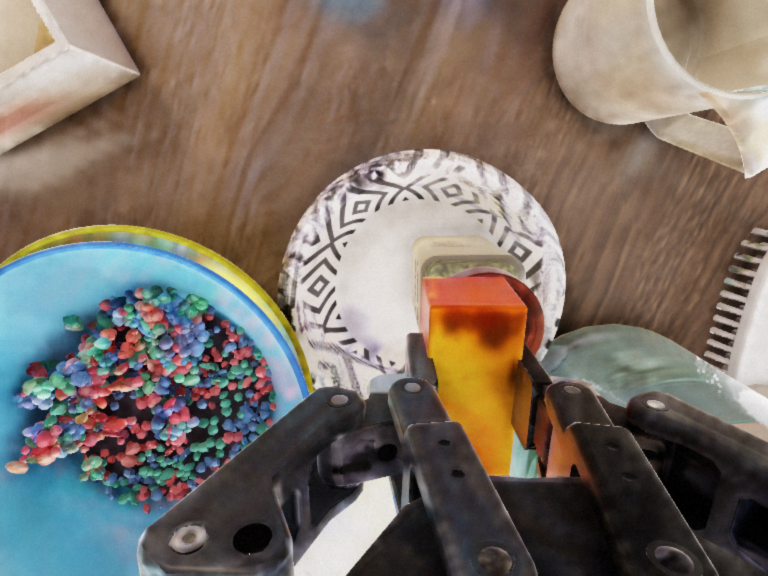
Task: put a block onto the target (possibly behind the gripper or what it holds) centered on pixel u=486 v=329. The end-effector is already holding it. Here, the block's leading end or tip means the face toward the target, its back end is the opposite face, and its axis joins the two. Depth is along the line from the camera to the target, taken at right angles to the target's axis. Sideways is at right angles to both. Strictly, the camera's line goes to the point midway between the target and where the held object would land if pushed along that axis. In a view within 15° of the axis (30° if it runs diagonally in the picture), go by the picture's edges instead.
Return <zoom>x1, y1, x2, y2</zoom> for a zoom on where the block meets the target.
<zoom>280, 170, 600, 490</zoom>
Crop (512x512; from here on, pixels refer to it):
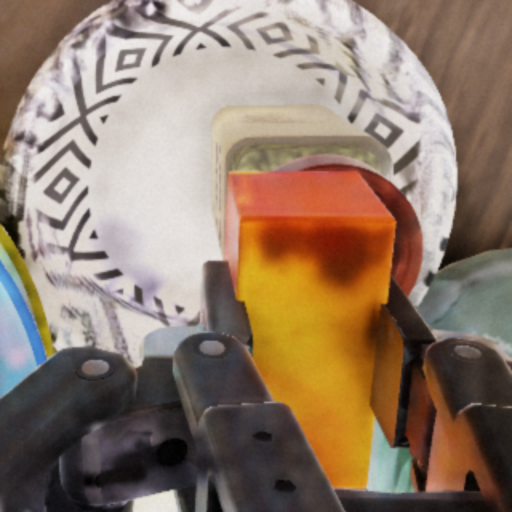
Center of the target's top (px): (331, 255)
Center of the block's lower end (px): (285, 294)
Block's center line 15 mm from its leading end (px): (296, 326)
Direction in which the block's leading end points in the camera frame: [-0.01, -0.32, 0.95]
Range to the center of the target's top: 18.9 cm
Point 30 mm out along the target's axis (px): (361, 303)
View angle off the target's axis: 22°
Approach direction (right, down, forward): [0.00, -0.23, 0.97]
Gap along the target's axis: 0.0082 m
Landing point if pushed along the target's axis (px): (280, 282)

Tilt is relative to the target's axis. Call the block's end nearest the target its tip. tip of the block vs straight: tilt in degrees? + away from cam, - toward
-5°

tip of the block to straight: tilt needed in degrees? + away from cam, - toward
+5°

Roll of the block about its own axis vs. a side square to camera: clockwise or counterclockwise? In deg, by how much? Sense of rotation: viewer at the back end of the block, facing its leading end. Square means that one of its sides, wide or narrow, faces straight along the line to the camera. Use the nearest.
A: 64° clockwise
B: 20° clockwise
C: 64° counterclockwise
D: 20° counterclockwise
B
